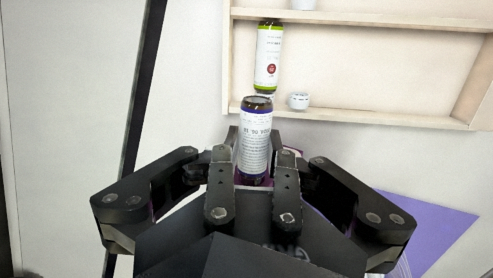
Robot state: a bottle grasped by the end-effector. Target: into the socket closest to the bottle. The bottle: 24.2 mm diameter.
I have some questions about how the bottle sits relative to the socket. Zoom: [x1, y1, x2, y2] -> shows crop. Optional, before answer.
[160, 80, 310, 230]
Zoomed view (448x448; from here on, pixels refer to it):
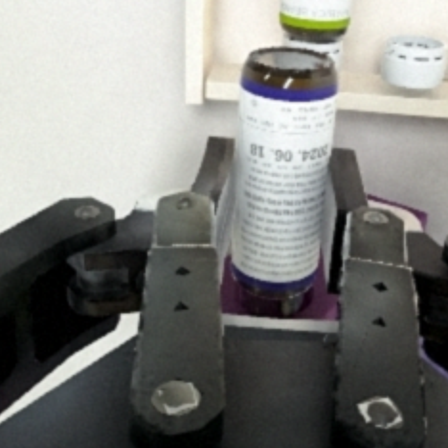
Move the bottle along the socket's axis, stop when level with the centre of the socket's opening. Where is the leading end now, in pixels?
(270, 308)
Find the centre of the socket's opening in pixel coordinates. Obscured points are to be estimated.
(272, 290)
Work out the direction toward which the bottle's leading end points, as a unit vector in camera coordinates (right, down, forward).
[-0.06, 0.90, 0.44]
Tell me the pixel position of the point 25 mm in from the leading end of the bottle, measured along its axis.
(277, 221)
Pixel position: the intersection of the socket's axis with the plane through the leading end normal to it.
(273, 280)
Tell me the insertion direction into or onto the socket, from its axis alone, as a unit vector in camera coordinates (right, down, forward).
[-0.05, 0.90, 0.43]
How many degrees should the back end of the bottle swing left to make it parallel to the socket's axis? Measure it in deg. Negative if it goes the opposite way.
+1
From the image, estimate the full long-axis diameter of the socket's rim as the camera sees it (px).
83
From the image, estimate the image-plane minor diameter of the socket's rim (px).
48
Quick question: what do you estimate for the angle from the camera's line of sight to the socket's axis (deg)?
55
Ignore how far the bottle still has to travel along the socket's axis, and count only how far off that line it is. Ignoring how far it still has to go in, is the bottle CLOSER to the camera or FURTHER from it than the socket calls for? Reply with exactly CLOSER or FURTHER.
CLOSER
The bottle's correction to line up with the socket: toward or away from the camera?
Away
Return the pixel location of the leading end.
(271, 297)
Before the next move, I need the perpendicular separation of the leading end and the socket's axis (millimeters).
9
